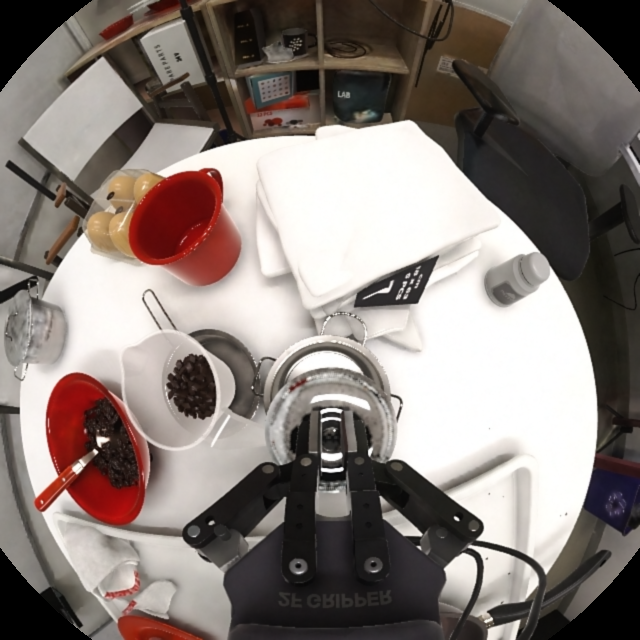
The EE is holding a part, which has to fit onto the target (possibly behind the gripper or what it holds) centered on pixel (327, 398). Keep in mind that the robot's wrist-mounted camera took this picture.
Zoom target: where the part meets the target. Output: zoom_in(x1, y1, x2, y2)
zoom_in(190, 280, 500, 590)
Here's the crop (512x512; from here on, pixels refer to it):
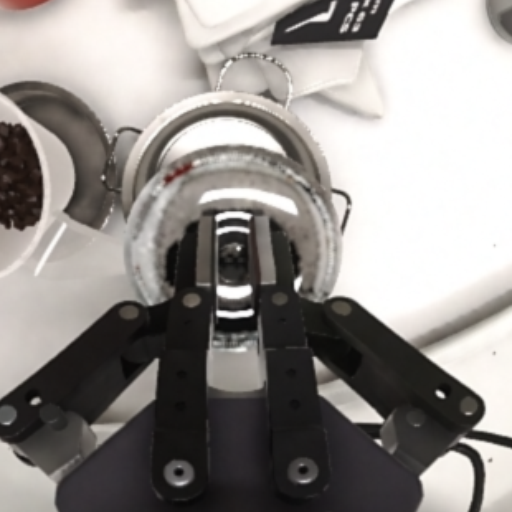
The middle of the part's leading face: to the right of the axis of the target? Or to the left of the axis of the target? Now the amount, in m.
0.003 m right
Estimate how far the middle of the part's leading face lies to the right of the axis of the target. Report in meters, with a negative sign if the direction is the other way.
0.003
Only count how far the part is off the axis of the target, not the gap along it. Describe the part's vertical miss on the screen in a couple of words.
Too far down
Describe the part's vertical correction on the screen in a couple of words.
Move it up
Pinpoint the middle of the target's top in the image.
(226, 196)
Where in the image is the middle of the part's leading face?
(233, 253)
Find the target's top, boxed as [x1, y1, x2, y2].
[120, 91, 331, 297]
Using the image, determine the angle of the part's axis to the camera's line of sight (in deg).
14
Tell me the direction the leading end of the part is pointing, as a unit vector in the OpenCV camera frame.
[0.02, 0.18, 0.98]
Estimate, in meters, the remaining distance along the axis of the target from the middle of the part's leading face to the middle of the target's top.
Can't tell exactly from nearly end-on: about 0.006 to 0.028 m. A look from the side would help.
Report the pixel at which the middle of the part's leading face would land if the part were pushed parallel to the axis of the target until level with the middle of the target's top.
(232, 245)
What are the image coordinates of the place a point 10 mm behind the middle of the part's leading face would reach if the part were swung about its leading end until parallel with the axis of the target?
(233, 259)
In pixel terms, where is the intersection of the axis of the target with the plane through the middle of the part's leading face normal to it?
(226, 200)
